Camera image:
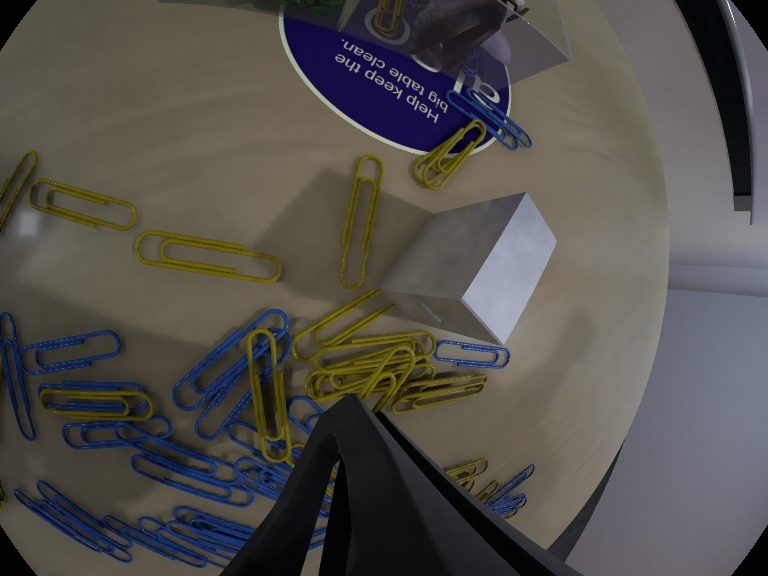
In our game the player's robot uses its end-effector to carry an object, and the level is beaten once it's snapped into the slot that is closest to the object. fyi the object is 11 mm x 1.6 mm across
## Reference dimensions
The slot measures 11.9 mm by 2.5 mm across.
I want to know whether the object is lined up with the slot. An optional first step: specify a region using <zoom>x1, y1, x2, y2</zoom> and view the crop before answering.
<zoom>320, 280, 460, 420</zoom>
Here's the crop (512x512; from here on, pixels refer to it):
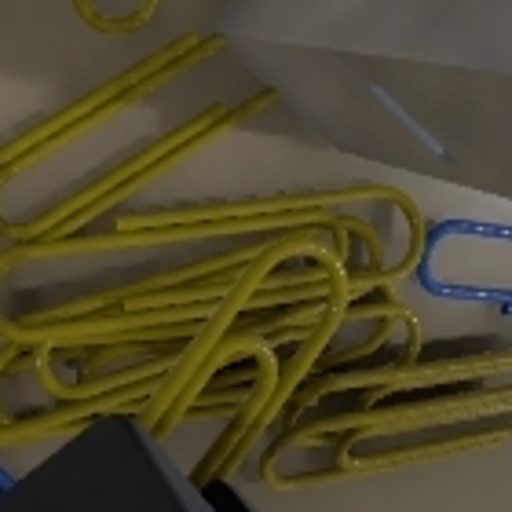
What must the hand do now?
Turn the object 5.3° counterclockwise, as seen from its back end. Then guide it straight in.
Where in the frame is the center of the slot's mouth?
[411, 123]
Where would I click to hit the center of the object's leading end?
[330, 246]
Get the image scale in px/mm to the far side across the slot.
3.1
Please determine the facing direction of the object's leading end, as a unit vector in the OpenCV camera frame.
[0.59, -0.77, 0.25]
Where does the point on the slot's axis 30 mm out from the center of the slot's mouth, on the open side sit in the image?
[201, 415]
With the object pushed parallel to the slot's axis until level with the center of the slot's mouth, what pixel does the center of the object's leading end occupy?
[414, 125]
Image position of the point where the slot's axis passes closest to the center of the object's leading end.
[326, 243]
